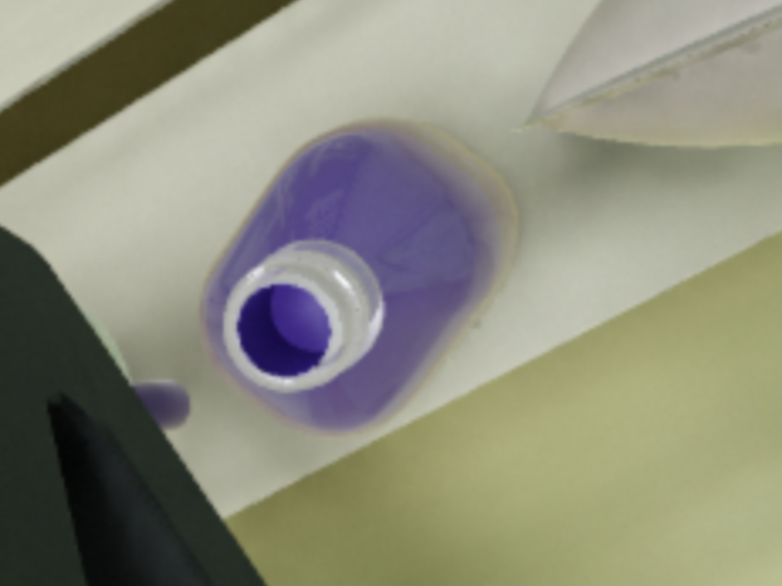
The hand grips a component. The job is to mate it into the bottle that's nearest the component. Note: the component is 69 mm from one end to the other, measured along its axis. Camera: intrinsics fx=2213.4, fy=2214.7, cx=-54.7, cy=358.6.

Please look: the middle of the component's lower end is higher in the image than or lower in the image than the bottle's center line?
higher
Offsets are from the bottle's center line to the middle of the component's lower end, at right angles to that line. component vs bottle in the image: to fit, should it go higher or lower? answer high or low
low
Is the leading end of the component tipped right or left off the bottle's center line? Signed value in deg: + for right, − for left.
+5
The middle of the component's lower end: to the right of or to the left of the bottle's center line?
right
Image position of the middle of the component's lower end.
[173, 405]
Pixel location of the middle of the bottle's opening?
[283, 330]
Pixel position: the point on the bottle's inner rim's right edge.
[330, 334]
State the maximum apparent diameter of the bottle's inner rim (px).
95 px
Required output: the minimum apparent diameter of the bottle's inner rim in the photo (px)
90 px
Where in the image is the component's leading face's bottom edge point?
[170, 431]
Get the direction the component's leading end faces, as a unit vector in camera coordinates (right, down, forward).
[0.46, -0.01, 0.89]
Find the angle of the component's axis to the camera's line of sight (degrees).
22 degrees
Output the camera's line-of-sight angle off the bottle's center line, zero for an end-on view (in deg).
18 degrees
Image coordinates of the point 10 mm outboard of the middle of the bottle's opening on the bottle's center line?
[255, 351]
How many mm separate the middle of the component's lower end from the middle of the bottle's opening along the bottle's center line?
46 mm
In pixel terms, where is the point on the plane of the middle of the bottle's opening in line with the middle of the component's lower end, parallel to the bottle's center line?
[319, 298]
